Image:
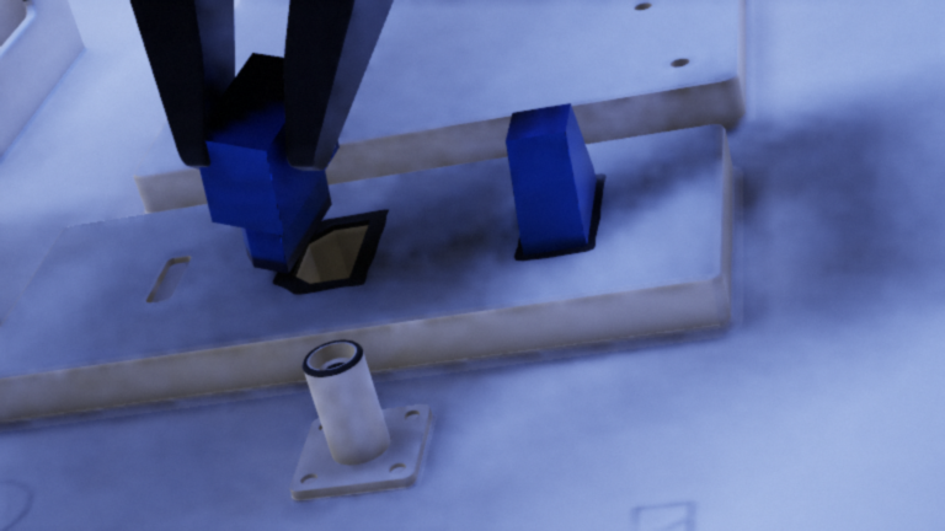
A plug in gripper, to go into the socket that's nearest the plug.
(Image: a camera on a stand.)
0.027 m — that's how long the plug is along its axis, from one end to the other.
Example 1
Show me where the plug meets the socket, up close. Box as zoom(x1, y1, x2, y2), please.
zoom(80, 0, 440, 360)
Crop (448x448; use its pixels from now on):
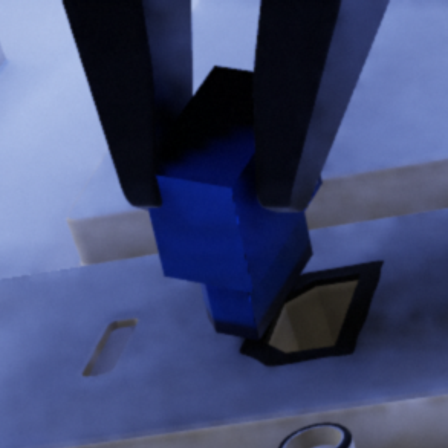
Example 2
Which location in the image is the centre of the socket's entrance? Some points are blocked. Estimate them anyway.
(313, 312)
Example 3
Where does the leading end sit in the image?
(258, 291)
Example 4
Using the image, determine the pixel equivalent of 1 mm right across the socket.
7.9
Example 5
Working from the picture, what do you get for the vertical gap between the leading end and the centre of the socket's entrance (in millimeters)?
4.0
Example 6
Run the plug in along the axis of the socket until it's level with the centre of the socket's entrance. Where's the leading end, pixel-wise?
(267, 318)
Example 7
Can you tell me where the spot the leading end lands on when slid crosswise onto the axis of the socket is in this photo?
(304, 285)
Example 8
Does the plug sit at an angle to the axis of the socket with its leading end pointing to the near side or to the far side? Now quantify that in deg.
16 degrees to the far side
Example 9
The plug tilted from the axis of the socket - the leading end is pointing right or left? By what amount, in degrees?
5 degrees left
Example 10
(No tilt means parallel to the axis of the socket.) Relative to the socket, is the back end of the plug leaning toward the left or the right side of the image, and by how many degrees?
Toward the right side, 5 degrees
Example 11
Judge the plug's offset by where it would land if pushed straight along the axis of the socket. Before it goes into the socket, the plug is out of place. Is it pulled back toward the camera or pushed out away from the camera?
Pushed out
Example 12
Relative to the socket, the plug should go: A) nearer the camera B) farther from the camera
A
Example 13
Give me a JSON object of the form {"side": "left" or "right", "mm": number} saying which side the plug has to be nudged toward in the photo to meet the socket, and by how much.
{"side": "right", "mm": 5.8}
